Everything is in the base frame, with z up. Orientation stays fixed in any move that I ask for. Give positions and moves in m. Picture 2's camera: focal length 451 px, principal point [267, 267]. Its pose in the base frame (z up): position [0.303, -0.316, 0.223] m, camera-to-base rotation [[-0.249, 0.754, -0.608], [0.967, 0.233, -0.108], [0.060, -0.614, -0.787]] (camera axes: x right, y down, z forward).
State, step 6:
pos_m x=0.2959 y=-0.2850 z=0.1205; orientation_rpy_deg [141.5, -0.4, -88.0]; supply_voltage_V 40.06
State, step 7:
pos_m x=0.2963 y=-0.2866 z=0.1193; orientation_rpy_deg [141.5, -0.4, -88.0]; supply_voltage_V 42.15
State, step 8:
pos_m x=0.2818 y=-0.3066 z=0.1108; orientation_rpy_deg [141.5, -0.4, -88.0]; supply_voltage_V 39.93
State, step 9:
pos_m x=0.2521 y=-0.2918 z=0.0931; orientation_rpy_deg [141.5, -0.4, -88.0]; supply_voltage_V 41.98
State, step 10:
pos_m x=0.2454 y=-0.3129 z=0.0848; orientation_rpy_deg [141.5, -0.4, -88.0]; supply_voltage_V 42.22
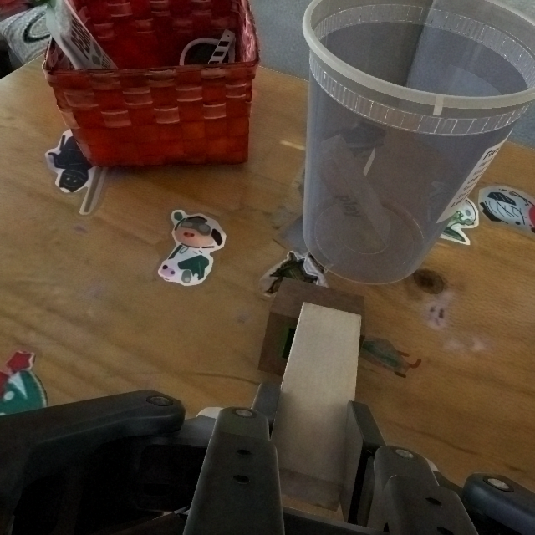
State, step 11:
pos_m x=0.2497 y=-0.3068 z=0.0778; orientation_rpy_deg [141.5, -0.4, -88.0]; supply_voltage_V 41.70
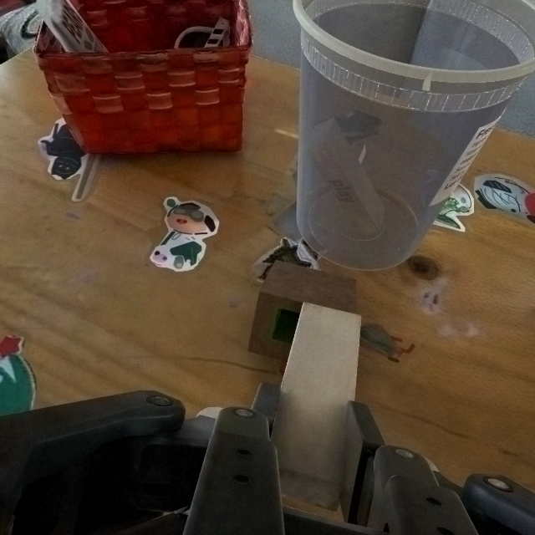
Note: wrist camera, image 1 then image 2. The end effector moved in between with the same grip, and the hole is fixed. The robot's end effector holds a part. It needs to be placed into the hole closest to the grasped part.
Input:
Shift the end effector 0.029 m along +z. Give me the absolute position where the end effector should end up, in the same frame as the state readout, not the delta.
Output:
x=0.2497 y=-0.3068 z=0.1068
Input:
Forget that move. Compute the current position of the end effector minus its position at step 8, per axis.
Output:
x=-0.0321 y=-0.0002 z=-0.0330
